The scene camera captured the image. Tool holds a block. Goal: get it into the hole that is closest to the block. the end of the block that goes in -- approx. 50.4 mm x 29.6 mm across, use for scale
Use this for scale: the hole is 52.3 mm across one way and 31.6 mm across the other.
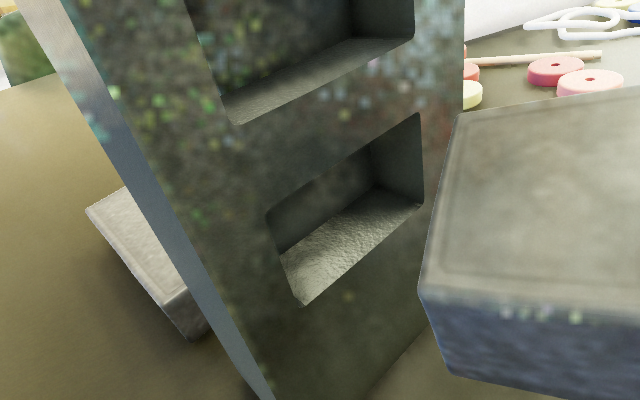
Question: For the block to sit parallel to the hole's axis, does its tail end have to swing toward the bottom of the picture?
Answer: Yes
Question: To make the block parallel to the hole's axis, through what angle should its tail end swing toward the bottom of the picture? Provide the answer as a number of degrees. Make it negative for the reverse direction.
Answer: 23
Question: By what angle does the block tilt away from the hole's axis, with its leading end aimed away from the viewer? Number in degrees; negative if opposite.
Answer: -9
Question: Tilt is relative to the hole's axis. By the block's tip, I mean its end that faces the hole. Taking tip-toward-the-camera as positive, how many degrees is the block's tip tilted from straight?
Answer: 9 degrees
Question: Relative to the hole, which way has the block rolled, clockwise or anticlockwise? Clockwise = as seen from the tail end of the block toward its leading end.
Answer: Anticlockwise
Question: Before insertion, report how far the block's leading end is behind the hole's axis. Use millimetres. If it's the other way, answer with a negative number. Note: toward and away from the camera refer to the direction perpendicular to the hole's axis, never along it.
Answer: 1.6
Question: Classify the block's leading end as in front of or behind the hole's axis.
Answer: Behind
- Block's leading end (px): (448, 232)
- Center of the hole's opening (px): (361, 207)
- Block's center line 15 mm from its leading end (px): (528, 233)
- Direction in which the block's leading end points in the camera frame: [-0.85, 0.04, 0.53]
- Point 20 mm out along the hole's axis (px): (428, 237)
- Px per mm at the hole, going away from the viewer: 2.4
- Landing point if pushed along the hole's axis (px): (369, 199)
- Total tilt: 25°
